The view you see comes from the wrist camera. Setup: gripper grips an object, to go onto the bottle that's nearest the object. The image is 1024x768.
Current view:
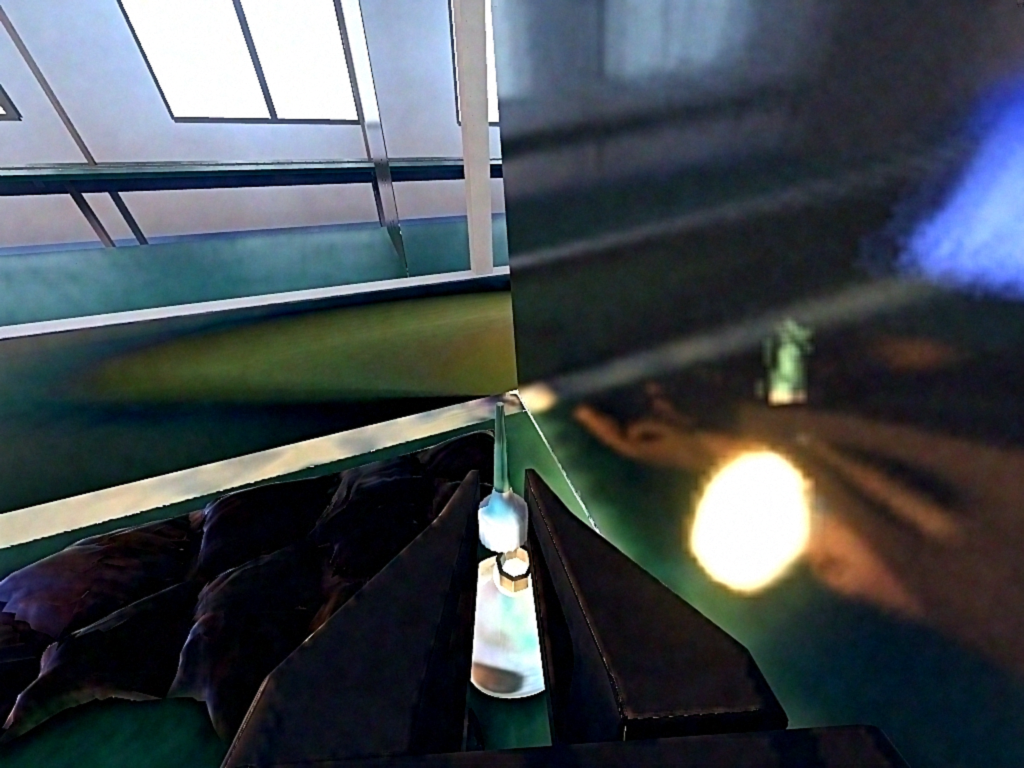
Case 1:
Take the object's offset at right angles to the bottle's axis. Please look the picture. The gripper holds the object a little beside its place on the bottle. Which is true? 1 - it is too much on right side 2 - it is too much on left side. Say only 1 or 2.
2
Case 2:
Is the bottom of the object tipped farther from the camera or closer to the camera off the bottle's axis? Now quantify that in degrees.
closer, 12°
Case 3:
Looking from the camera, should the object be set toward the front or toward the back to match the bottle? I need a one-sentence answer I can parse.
It should be set toward the front.
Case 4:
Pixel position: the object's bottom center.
[503, 532]
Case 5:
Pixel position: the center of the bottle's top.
[515, 560]
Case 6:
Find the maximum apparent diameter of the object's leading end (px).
50 px
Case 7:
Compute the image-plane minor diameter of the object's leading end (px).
41 px
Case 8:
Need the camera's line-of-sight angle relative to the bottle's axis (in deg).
26°
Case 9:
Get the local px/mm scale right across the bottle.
3.2
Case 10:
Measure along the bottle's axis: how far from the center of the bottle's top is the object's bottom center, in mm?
4.0 mm
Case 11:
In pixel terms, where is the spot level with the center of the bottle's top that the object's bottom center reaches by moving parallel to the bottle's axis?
[503, 538]
